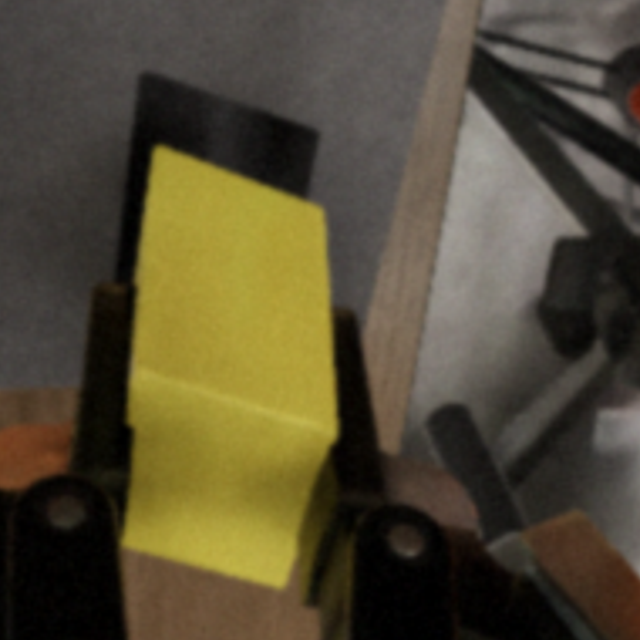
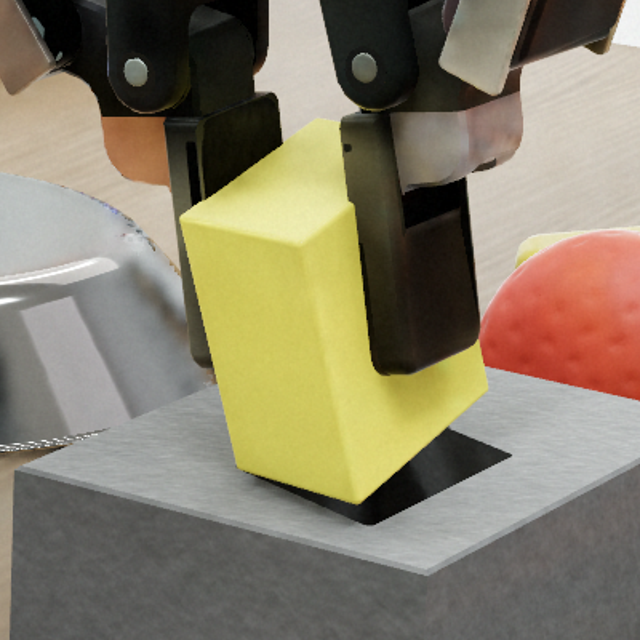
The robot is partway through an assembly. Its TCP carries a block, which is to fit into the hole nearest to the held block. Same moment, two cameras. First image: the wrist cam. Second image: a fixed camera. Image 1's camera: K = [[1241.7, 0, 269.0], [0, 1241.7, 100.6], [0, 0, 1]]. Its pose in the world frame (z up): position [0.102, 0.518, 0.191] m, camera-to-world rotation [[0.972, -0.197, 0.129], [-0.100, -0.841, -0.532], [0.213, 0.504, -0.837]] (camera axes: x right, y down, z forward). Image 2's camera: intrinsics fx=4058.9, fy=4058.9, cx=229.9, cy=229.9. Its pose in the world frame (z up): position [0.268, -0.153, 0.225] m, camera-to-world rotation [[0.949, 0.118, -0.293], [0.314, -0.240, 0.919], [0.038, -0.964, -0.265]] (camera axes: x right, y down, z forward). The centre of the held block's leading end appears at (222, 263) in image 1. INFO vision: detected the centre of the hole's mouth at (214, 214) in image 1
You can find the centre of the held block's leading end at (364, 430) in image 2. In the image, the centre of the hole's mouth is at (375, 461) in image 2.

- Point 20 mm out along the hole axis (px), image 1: (238, 294)
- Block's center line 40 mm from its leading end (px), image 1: (217, 490)
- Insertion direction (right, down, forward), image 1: [-0.21, -0.50, 0.84]
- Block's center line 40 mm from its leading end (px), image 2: (308, 178)
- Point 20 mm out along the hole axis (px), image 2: (381, 332)
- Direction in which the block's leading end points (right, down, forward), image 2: [0.21, 0.92, 0.32]
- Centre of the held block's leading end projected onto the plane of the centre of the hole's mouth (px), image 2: (362, 470)
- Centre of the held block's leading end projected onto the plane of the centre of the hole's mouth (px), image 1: (215, 240)
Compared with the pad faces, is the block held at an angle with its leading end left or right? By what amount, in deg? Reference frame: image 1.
0 degrees
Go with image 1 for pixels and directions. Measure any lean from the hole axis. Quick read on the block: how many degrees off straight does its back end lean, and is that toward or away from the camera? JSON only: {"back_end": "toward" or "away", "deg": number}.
{"back_end": "away", "deg": 7}
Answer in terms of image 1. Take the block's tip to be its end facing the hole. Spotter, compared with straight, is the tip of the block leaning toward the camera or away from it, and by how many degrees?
Toward the camera, 7°
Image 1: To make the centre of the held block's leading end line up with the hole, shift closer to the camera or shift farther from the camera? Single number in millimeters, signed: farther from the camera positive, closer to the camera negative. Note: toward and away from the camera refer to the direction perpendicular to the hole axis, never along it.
-5.1
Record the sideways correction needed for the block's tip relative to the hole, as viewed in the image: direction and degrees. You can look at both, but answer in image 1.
Left, 13°
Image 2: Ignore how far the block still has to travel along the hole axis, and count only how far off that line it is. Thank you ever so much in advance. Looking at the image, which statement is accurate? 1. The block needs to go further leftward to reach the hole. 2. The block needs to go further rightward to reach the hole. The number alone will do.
2
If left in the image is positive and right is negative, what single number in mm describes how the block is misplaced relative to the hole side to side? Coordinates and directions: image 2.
+1.8 mm
